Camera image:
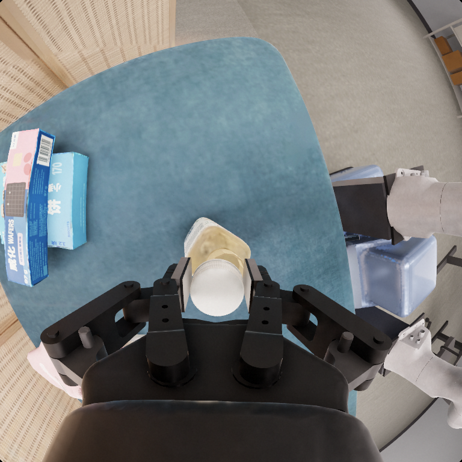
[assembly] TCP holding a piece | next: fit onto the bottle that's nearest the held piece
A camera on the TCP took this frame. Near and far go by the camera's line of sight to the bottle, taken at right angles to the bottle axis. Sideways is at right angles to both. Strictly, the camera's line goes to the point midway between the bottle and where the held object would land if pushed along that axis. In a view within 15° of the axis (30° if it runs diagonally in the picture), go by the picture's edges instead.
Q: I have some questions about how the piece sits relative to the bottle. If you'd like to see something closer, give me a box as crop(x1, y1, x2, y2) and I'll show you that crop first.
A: crop(170, 220, 270, 320)
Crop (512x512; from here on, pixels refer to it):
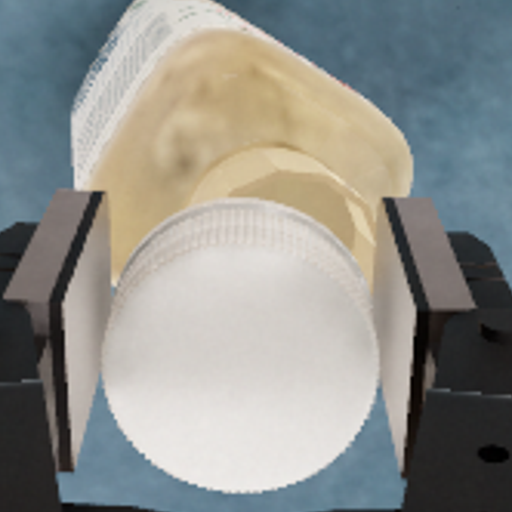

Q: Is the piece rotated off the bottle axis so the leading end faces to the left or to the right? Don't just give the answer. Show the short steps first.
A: Leading end at [241, 323]
10 mm back along its center line: [240, 349]
If it were straight, that would be at [252, 348]
The difference has a component of 10.5 px to the left
At about 7.34 px/mm, that's 10.5 / 7.34 = 1.4 mm
Its back end leans asin(1.4 / 10) = 8° that way, so its leading end points to the right
Answer: right

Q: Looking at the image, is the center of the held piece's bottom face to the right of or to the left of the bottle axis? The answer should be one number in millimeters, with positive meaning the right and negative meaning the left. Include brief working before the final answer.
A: Leading end at [241, 323], bottle at [290, 264]
Gap along the axis ≈ 23.9 mm
Pushed straight on, it lands at [219, 274]
Its miss has a component of 67.7 px to the left
Scale that way ≈ 6.07 px/mm
Offset = 67.7 / 6.07 = 11.2 mm
Answer: -11.2

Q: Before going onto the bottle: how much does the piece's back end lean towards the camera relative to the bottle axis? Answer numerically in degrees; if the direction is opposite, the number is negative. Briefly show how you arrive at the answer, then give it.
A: Leading end at [241, 323]
10 mm back along its center line: [240, 349]
If it were straight, that would be at [252, 348]
The difference has a component of 5.1 px nearer to the camera
At about 6.75 px/mm, that's 5.1 / 6.75 = 0.8 mm
Its back end leans asin(0.8 / 10) = 5° that way, so its leading end points further from the camera
Answer: 5

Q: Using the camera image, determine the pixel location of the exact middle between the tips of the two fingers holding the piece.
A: [241, 277]

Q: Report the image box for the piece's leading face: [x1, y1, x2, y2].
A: [110, 196, 373, 441]

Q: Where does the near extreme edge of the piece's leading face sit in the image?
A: [179, 210]

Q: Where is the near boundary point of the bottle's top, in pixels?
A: [246, 181]

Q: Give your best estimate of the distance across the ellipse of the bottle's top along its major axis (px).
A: 194 px

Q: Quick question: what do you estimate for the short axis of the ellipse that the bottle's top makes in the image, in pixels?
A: 179 px

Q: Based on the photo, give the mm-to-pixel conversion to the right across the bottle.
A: 6.0

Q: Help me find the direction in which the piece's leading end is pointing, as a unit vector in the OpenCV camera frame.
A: [-0.05, -0.12, 0.99]

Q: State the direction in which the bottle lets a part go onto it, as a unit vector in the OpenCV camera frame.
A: [-0.21, -0.12, 0.97]
